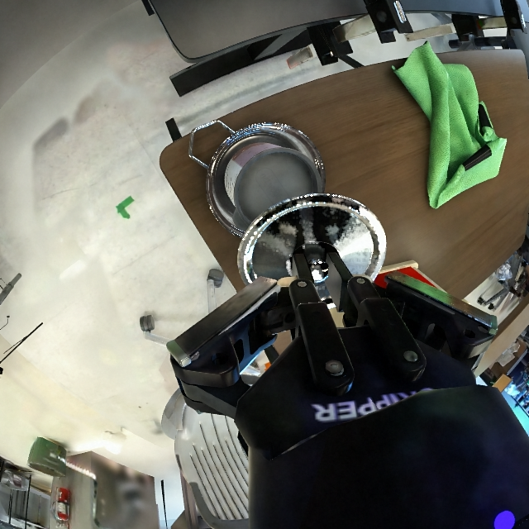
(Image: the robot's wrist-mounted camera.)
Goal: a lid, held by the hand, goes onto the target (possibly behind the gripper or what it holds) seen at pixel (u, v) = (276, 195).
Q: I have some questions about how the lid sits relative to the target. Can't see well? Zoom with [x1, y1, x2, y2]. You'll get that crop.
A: [160, 90, 450, 380]
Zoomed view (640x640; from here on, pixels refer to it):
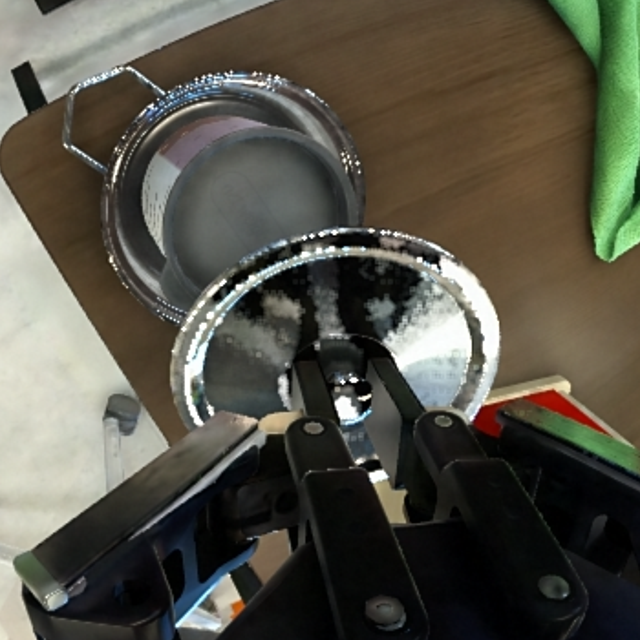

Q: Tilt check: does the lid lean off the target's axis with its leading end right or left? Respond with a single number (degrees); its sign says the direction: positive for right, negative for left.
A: 14

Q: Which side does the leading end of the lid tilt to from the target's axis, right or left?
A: right

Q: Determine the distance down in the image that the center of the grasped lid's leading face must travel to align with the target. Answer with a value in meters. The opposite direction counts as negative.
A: -0.0339

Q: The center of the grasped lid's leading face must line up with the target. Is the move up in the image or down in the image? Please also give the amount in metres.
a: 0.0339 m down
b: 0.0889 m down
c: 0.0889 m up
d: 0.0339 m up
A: d

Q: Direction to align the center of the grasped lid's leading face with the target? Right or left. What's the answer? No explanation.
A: left

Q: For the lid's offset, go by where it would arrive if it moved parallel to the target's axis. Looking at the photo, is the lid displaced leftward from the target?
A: No

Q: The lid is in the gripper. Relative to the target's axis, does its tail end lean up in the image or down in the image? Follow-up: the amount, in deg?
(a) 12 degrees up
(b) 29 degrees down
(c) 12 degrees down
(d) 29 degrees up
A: c
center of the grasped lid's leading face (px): (339, 374)
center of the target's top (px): (257, 233)
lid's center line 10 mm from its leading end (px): (344, 397)
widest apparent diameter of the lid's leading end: 285 px
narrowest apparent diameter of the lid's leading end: 217 px
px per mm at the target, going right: 3.0
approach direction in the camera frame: [-0.25, -0.48, 0.84]
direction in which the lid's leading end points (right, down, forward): [-0.01, -0.66, 0.75]
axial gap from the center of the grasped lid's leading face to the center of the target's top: 0.0364 m
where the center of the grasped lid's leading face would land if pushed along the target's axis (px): (296, 325)
